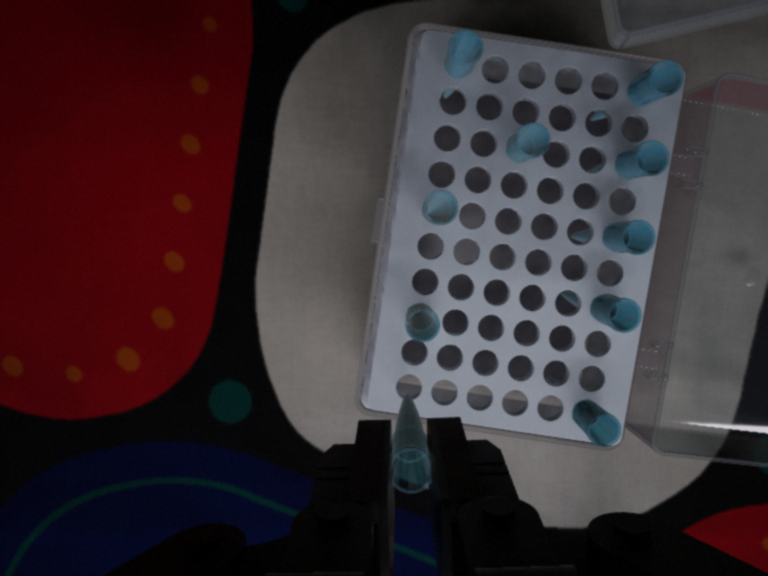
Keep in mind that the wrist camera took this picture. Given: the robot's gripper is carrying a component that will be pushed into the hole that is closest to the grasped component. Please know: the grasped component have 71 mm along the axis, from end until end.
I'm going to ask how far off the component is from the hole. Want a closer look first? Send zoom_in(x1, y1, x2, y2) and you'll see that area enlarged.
zoom_in(360, 340, 460, 440)
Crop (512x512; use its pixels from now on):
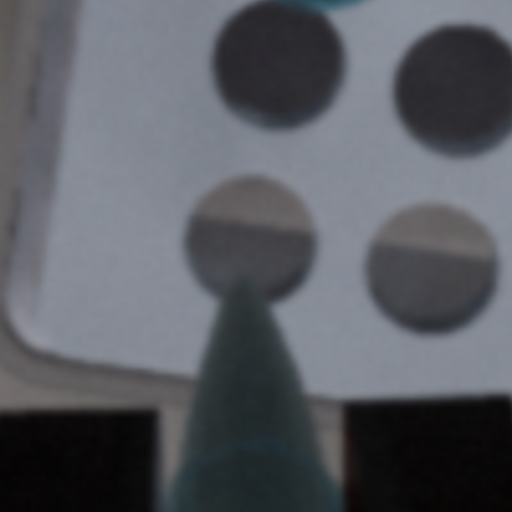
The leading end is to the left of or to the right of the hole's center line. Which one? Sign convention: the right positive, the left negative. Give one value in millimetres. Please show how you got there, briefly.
Leading end at (242, 287), hole at (251, 240)
Gap along the axis ≈ 4.3 mm
Pushed straight in, it lands at (241, 270)
Its miss has a component of 10.7 px to the left
Scale that way ≈ 17.31 px/mm
Offset = 10.7 / 17.31 = 0.6 mm
Answer: -0.6
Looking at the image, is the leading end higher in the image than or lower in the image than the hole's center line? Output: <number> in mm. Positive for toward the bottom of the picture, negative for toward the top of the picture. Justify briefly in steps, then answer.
Leading end at (242, 287), hole at (251, 240)
Gap along the axis ≈ 4.3 mm
Pushed straight in, it lands at (241, 270)
Its miss has a component of 30.3 px toward the bottom of the picture
Scale that way ≈ 17.08 px/mm
Offset = 30.3 / 17.08 = 1.8 mm
Answer: 1.8
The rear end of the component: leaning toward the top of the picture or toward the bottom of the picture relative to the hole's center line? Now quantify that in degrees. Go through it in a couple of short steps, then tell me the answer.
Leading end at (242, 287)
30 mm back along its center line: (249, 411)
If it were straight, that would be at (258, 422)
The difference has a component of 11.1 px toward the top of the picture
At about 20.15 px/mm, that's 11.1 / 20.15 = 0.6 mm
Its rear end leans asin(0.6 / 30) = 1° that way, so its leading end points toward the bottom of the picture
Answer: Up, 1°
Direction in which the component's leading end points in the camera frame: [0.02, -0.06, 1.00]
